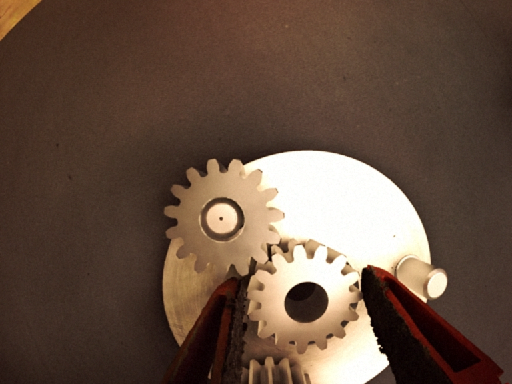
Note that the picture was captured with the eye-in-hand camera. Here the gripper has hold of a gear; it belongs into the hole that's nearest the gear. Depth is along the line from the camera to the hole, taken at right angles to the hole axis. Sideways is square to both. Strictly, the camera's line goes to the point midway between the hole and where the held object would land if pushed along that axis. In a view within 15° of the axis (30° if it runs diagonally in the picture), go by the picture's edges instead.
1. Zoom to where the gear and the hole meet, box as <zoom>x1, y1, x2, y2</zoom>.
<zoom>150, 114, 420, 384</zoom>
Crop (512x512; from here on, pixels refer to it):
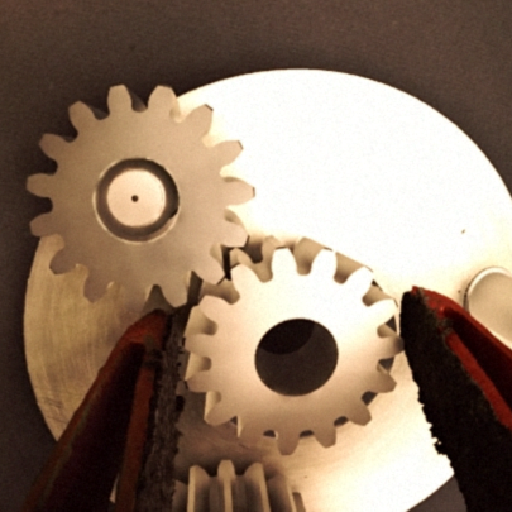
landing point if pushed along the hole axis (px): [280, 319]
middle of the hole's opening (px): [298, 353]
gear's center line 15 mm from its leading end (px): [290, 342]
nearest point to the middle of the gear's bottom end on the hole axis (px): [301, 358]
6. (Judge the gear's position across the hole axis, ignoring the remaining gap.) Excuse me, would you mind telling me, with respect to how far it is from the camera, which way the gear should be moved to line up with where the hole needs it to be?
Farther from the camera
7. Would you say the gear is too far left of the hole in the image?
Yes
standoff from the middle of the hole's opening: 4 mm
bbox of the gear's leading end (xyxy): [191, 234, 369, 405]
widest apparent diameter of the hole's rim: 204 px
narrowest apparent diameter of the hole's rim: 179 px
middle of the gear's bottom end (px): [282, 323]
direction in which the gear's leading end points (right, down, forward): [0.05, 0.09, 0.99]
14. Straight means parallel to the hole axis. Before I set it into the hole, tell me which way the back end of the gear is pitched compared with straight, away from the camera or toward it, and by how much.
Toward the camera by 5°
